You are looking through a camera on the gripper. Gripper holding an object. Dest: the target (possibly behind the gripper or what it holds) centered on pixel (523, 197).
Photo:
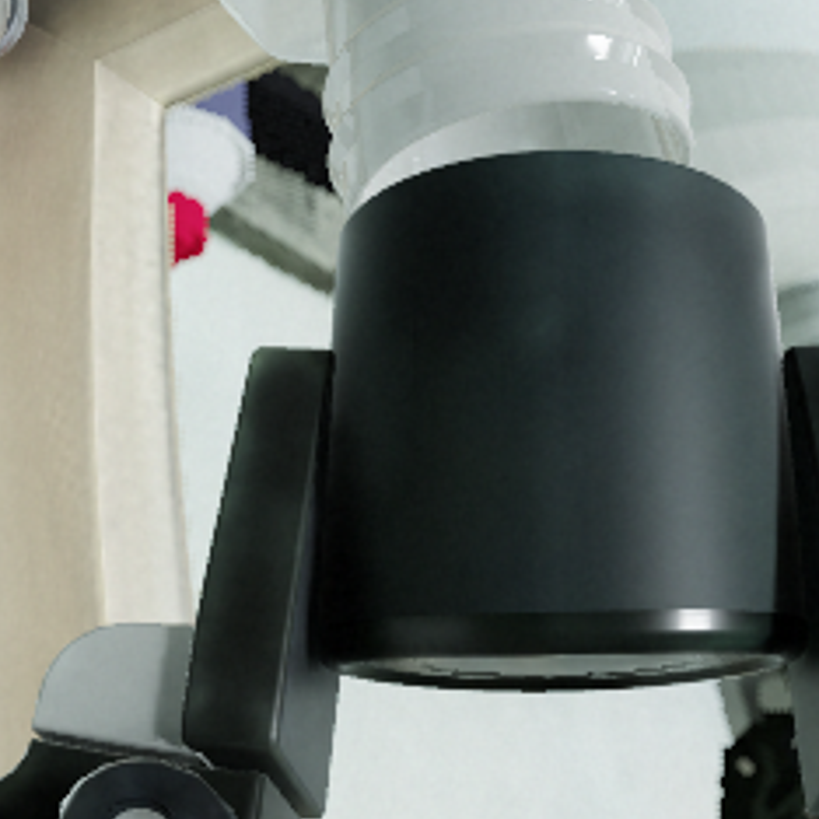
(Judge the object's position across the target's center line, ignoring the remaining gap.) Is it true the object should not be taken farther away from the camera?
Yes
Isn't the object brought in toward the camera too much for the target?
No
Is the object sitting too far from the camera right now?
Yes
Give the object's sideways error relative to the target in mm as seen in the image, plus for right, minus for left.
+1 mm
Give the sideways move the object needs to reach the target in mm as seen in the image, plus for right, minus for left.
-1 mm
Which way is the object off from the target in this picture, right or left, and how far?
Right, 1 mm
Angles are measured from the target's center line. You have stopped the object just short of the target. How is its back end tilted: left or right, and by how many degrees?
Left, 11°
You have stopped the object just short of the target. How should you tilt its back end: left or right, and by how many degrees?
Right, 11°
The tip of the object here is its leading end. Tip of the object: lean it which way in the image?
Left
